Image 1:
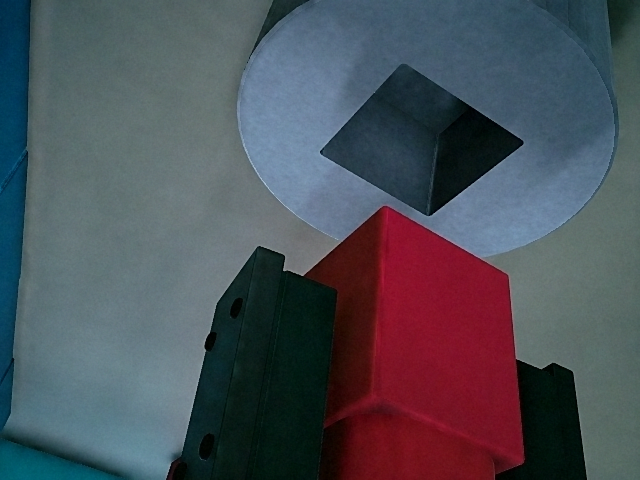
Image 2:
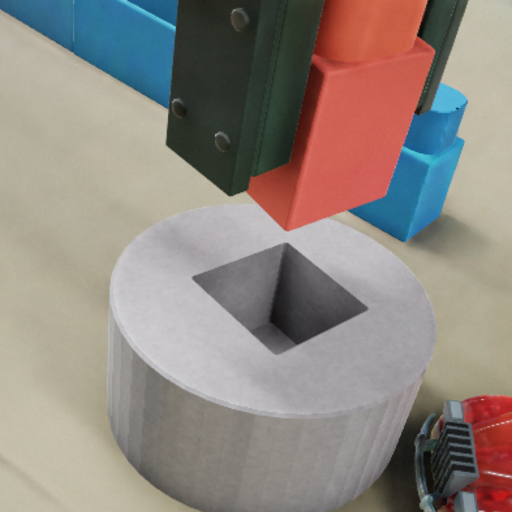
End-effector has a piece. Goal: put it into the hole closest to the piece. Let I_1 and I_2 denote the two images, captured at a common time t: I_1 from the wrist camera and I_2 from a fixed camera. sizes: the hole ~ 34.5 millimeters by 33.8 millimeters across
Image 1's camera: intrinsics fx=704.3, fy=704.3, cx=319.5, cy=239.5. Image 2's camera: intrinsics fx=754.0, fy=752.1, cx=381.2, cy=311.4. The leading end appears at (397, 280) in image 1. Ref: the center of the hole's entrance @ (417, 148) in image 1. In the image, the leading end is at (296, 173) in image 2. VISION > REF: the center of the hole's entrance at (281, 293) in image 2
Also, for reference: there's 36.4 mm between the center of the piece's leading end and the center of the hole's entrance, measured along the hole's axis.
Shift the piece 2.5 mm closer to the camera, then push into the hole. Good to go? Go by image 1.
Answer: Not yet. Tilt the piece's rear end 5.0° left and 2.9° farther from the camera, pivoting on its leading end. Roll it 2.2° counterclockwise, as seen from its rear end. Then make that move, and slide it straight in.
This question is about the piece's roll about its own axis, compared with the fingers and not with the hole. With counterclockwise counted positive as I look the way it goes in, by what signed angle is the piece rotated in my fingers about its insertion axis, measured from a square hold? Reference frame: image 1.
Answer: -6.9°
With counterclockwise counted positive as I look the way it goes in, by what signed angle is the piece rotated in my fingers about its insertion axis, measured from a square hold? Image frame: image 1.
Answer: -6.9°
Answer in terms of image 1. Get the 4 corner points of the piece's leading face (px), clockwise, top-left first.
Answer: (291, 285), (384, 203), (510, 275), (407, 341)
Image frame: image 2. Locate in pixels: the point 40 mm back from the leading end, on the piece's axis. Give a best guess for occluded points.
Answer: (334, 13)
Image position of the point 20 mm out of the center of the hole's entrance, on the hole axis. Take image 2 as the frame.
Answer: (294, 232)
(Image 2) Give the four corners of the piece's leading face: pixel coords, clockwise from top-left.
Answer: (202, 149), (304, 123), (386, 196), (286, 233)
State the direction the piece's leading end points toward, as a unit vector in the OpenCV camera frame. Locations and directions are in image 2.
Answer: [-0.27, 0.68, 0.68]
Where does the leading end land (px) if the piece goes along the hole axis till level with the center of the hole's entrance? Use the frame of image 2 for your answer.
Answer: (272, 290)
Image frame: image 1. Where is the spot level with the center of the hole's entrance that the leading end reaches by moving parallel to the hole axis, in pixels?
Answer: (416, 155)
